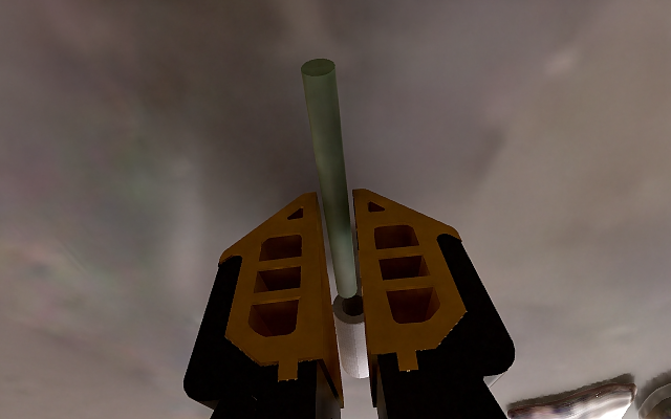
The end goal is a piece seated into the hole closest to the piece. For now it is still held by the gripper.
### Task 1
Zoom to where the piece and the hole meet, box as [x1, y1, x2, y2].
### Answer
[290, 220, 420, 350]
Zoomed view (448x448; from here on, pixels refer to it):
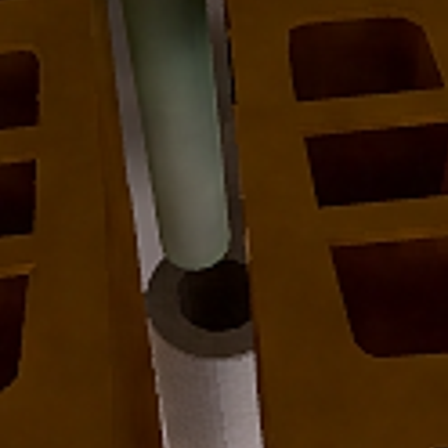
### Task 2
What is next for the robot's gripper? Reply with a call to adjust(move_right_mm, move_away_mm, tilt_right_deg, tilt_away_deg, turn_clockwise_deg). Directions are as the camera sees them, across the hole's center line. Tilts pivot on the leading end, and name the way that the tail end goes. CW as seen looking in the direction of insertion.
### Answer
adjust(2.1, -1.7, 0, 6, 0)
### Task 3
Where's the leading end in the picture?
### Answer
(195, 239)
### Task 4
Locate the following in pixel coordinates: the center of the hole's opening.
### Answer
(219, 294)
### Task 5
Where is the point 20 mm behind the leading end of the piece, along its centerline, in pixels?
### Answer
(181, 138)
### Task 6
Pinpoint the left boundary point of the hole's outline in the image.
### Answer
(175, 299)
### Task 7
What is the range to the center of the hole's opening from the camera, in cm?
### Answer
17.9 cm
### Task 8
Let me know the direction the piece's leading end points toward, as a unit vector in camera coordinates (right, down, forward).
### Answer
[0.09, 0.67, 0.74]
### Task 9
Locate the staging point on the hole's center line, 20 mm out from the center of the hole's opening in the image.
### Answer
(207, 185)
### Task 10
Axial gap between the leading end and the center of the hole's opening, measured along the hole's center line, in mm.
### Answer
8.7 mm
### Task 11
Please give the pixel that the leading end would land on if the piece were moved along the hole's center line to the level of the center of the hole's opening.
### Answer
(200, 284)
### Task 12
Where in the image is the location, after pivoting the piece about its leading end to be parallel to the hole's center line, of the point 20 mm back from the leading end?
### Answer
(180, 123)
